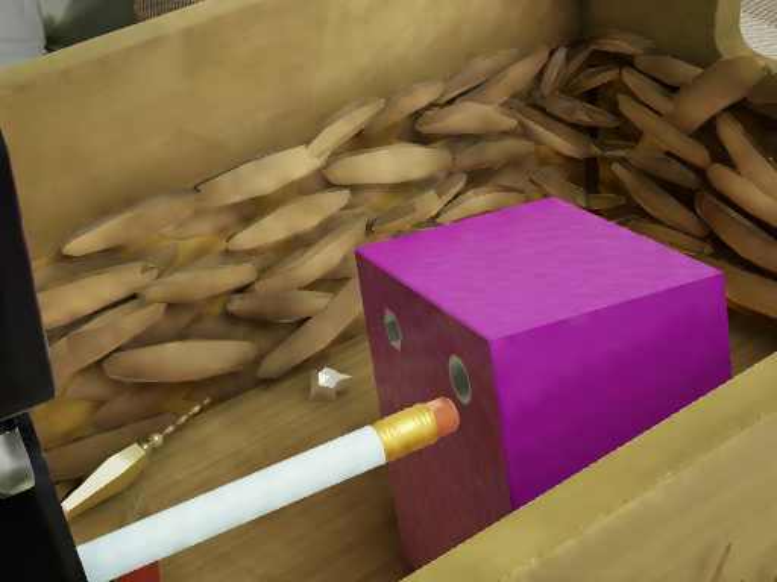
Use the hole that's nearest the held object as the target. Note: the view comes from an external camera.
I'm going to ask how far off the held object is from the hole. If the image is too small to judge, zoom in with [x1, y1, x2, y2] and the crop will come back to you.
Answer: [250, 260, 520, 530]
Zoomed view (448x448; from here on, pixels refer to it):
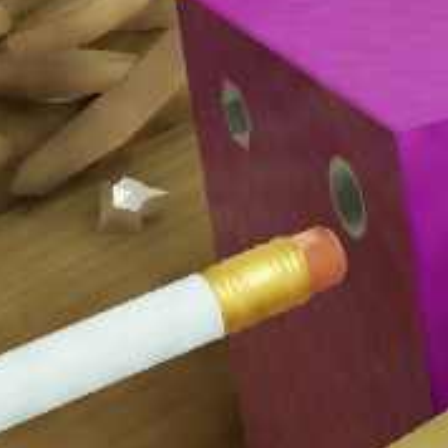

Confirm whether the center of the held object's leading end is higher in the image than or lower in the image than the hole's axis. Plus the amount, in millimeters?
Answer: lower, 5.4 mm

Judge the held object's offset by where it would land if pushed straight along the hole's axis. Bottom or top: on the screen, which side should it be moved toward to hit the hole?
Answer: top

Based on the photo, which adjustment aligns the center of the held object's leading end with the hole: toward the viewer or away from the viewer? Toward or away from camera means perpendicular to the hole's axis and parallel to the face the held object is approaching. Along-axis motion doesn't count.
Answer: away

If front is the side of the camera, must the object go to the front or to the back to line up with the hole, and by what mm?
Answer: To the back, 8.4 mm.

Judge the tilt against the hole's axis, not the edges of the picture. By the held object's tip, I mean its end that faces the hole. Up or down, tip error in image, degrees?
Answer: Up 6°

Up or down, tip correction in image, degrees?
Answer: Down 6°
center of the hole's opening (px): (347, 197)
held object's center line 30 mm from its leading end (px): (92, 354)
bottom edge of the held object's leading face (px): (346, 279)
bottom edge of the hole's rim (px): (358, 233)
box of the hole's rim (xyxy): [331, 161, 363, 233]
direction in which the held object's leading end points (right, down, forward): [0.88, -0.34, 0.33]
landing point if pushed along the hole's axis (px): (385, 236)
